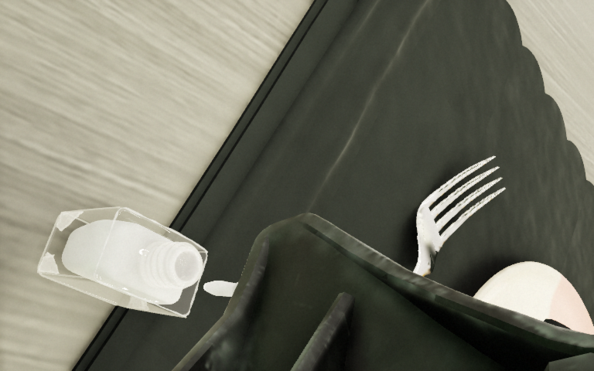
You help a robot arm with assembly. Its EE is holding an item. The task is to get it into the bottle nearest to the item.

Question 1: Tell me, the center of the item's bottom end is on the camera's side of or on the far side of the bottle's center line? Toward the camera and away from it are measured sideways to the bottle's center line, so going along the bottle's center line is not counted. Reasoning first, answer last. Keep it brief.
Leading end at [207, 286], bottle at [187, 266]
Gap along the axis ≈ 3.1 mm
Pushed straight in, it lands at [199, 286]
Its miss has a component of 13.8 px away from the camera
Scale that way ≈ 3.17 px/mm
Offset = 13.8 / 3.17 = 4.4 mm
=> far side
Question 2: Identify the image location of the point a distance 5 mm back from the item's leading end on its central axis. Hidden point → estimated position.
[220, 288]
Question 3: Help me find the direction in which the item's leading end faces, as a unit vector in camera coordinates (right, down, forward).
[-0.71, 0.02, 0.70]
